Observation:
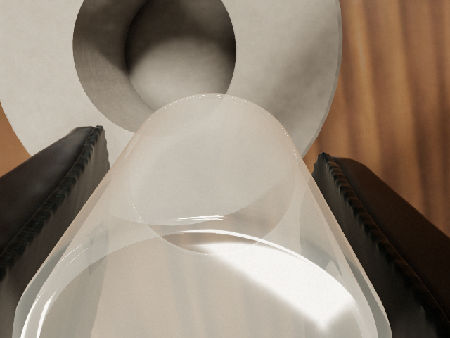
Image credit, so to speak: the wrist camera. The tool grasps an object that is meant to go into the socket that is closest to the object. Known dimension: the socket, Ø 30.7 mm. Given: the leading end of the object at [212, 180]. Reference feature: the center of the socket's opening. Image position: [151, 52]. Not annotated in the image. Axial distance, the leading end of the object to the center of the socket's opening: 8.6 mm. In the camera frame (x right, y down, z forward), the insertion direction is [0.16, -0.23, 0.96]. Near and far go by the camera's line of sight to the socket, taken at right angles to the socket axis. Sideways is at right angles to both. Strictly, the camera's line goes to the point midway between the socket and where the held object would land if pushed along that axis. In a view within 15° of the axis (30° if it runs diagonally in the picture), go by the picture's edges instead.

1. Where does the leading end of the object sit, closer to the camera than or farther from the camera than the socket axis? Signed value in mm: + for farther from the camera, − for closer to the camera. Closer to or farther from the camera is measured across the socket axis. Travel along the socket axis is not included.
-3.4

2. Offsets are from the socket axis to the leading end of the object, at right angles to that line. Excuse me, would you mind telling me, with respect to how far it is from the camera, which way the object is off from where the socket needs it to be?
Too near the camera

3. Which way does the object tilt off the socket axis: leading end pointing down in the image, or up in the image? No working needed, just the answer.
up

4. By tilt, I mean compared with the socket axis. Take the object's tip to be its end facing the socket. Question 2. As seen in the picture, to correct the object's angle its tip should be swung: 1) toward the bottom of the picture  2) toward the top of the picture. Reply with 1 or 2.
1

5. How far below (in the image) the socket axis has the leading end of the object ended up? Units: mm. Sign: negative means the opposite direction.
24.5

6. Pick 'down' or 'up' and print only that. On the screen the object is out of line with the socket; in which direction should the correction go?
up

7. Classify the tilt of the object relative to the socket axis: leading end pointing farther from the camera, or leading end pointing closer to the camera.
farther

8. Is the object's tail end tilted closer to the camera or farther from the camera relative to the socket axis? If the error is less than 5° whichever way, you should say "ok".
closer

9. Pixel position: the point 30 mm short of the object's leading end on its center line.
[206, 291]

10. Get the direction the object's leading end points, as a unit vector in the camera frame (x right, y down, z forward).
[-0.01, -0.35, 0.94]

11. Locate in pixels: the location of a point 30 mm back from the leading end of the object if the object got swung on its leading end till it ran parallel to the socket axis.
[156, 259]

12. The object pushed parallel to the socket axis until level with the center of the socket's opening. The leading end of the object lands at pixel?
[220, 168]
